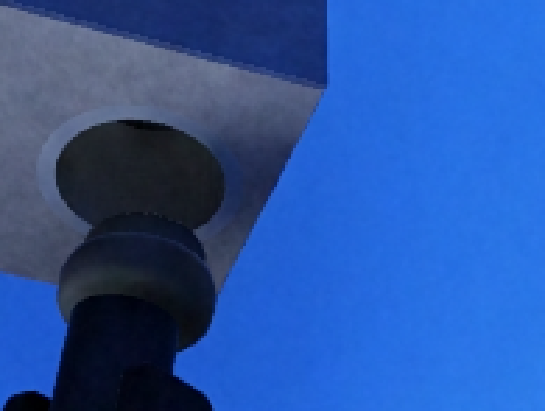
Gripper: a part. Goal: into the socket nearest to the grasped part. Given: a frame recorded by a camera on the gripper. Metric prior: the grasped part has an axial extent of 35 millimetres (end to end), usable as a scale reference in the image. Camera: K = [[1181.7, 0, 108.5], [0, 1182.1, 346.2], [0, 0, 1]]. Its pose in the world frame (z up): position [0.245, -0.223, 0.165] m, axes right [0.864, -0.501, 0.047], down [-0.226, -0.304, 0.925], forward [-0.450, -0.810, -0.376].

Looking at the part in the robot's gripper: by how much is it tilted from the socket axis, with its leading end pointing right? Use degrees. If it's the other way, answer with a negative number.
+1

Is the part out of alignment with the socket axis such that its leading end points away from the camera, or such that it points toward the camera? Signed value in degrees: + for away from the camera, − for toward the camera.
0

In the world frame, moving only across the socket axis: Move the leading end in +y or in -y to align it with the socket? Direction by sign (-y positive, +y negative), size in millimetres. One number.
-2

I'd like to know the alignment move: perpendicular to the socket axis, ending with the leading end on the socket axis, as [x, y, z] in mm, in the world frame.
[-0.1, 2.4, -0.7]

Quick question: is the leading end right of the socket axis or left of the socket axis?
Right

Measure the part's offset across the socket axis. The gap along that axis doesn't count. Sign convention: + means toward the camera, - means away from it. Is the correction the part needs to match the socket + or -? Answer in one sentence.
The correction is +.

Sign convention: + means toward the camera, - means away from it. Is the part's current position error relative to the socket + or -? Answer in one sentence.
The error is -.
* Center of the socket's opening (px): (140, 183)
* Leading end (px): (145, 246)
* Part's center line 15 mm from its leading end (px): (131, 345)

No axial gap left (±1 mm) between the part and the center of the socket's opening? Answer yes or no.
No
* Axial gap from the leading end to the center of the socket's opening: 9 mm
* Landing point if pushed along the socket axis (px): (150, 195)
